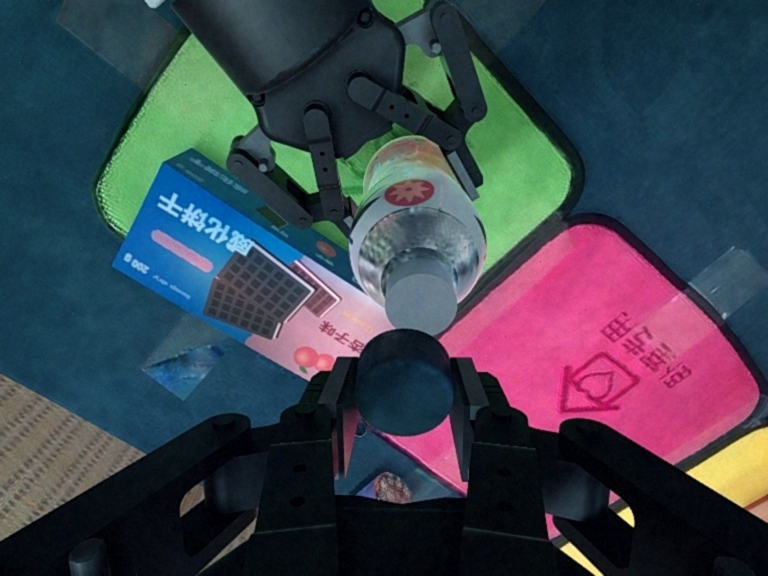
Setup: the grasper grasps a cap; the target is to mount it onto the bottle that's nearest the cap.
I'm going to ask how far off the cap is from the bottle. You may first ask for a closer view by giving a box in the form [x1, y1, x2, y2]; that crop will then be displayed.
[310, 260, 520, 470]
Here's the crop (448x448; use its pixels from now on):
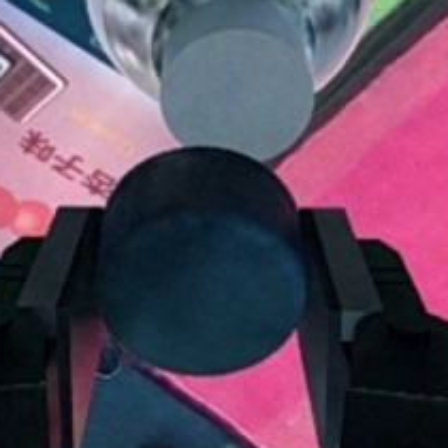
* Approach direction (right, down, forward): [0.04, -0.43, 0.90]
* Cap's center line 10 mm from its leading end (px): [200, 268]
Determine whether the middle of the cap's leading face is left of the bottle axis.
Yes
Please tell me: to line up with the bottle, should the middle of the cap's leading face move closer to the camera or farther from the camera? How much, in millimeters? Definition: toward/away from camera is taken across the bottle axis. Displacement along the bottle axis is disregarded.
11.3 mm closer
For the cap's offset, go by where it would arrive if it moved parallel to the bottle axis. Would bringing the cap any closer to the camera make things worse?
No
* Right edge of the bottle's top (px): [315, 97]
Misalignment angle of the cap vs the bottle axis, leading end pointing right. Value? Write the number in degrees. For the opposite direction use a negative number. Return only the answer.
0.6
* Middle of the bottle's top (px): [237, 100]
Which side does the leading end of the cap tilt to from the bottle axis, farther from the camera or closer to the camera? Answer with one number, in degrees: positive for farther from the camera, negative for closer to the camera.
-0.4
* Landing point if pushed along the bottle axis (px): [200, 156]
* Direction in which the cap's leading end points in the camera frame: [0.05, -0.44, 0.90]
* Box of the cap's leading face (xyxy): [101, 143, 300, 308]
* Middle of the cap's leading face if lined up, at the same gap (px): [242, 168]
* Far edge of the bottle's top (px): [238, 166]
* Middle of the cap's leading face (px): [200, 229]
